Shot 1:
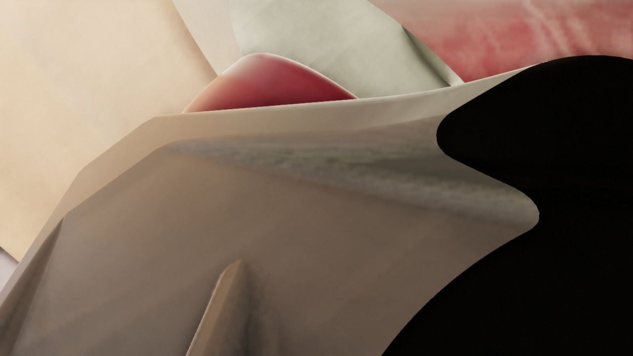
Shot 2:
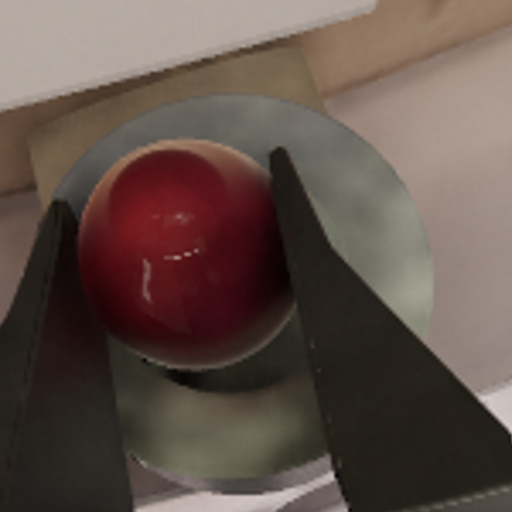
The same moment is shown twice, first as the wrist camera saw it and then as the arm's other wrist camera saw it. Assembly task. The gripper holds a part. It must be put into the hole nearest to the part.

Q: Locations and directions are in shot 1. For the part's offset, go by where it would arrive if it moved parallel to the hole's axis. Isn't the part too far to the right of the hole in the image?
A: Yes
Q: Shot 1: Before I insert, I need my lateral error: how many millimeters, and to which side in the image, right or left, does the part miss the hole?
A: 2 mm, right
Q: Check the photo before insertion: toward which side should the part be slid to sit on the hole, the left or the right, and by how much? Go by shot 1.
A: The left, 2 mm
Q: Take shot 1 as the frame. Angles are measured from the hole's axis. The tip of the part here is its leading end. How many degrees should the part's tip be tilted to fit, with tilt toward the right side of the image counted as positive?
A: 2°
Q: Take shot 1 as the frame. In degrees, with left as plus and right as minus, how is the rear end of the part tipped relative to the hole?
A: -2°
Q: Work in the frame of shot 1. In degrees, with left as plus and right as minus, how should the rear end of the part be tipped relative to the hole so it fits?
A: +2°
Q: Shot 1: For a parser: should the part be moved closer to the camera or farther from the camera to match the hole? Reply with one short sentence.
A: It should be moved closer to the camera.
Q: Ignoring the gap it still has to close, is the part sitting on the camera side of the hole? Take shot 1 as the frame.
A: No
